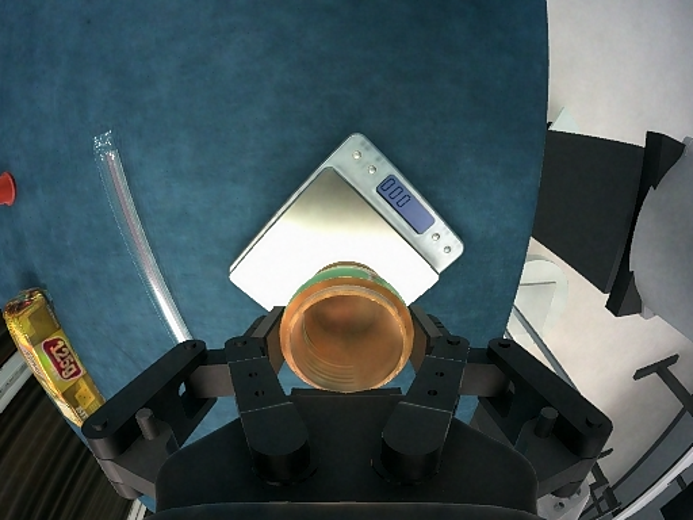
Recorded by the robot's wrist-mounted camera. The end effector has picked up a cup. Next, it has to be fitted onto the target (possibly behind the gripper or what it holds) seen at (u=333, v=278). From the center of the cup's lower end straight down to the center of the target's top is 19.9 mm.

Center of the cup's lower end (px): (346, 301)
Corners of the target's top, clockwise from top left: (328, 163), (443, 278), (337, 362), (225, 277)
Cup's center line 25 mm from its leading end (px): (346, 320)
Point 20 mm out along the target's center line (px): (332, 295)
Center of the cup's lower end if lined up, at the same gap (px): (332, 295)

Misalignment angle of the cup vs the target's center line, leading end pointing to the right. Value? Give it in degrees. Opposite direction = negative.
0.8

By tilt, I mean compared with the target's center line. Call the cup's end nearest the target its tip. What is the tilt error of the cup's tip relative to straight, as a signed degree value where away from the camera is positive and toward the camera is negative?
+10.4°

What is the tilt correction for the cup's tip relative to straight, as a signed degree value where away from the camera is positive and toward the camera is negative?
-10.4°

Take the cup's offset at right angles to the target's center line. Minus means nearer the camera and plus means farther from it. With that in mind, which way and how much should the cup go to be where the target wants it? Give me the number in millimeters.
-3.8 mm

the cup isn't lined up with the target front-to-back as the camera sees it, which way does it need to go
forward, toward the camera
